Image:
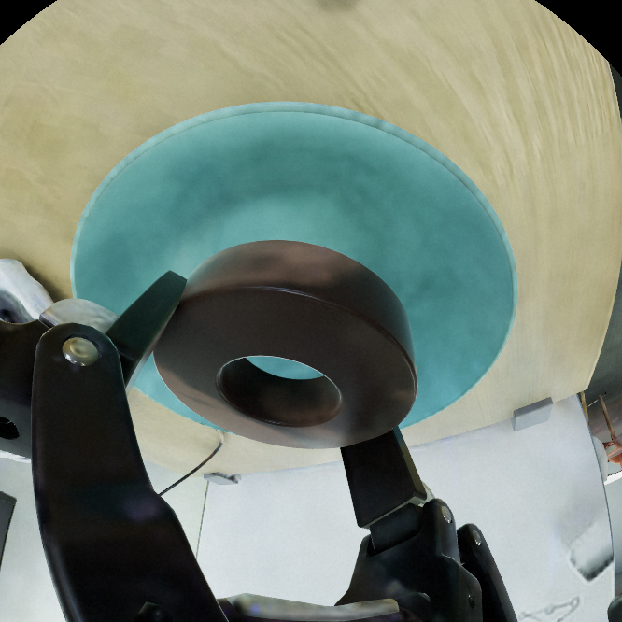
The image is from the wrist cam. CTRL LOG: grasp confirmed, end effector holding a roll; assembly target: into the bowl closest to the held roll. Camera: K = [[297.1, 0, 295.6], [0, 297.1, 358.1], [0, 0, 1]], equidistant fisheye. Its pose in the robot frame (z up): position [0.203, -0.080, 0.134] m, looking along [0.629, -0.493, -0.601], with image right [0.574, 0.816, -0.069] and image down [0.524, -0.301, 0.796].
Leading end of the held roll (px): [289, 345]
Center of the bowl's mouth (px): [283, 360]
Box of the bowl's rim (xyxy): [74, 112, 512, 442]
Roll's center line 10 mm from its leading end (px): [283, 371]
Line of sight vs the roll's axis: 50°
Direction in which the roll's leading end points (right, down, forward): [0.16, -0.77, 0.62]
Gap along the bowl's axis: 0.67 cm
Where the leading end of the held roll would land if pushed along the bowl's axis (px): [291, 330]
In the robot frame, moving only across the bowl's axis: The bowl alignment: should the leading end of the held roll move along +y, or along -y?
-y
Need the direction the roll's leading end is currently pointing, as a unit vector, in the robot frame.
[0.07, 0.06, -1.00]
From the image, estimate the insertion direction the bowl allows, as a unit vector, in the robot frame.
[0.00, 0.00, -1.00]
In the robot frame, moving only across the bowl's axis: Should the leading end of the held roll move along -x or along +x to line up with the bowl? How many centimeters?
1.22 cm +x
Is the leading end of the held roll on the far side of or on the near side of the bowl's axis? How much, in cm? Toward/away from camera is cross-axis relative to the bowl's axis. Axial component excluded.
1.74 cm to the near side
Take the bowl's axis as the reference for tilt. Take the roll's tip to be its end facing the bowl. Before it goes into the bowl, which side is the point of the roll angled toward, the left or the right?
It's angled toward the right.
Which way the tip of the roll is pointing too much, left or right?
It points too much to the right.
